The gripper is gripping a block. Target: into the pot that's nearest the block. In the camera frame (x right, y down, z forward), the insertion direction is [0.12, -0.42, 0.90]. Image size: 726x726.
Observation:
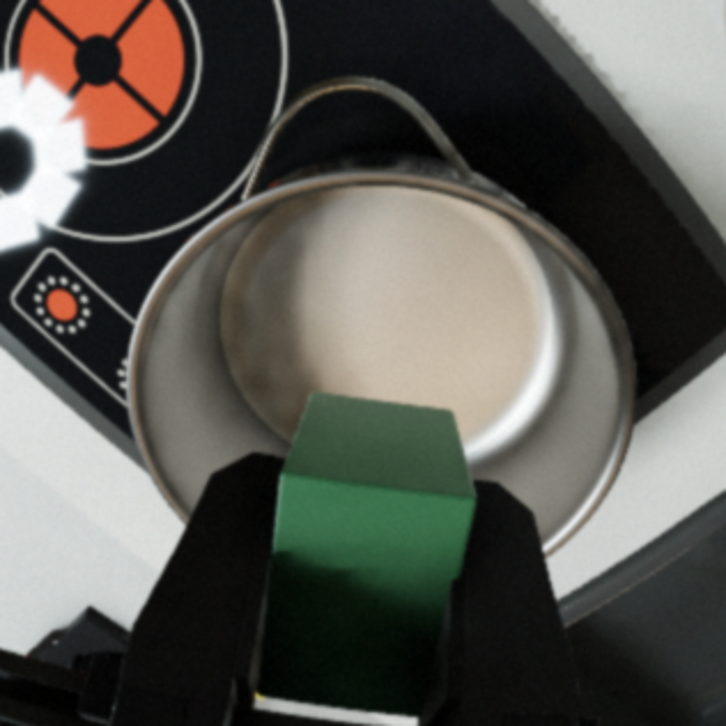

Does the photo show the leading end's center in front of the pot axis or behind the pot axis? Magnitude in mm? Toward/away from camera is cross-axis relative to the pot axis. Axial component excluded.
In front, 8 mm
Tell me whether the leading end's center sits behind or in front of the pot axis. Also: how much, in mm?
In front, 8 mm
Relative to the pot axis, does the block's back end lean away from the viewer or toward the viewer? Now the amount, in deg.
Toward, 14°
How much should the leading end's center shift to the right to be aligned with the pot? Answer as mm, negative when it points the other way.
1
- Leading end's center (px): [367, 497]
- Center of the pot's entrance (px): [377, 429]
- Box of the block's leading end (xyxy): [288, 390, 454, 592]
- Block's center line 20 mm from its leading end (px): [363, 549]
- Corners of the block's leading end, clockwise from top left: [310, 390], [454, 409], [419, 592], [288, 575]
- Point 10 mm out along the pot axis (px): [375, 454]
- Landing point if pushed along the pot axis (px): [377, 398]
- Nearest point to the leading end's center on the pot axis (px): [368, 531]
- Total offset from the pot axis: 8 mm
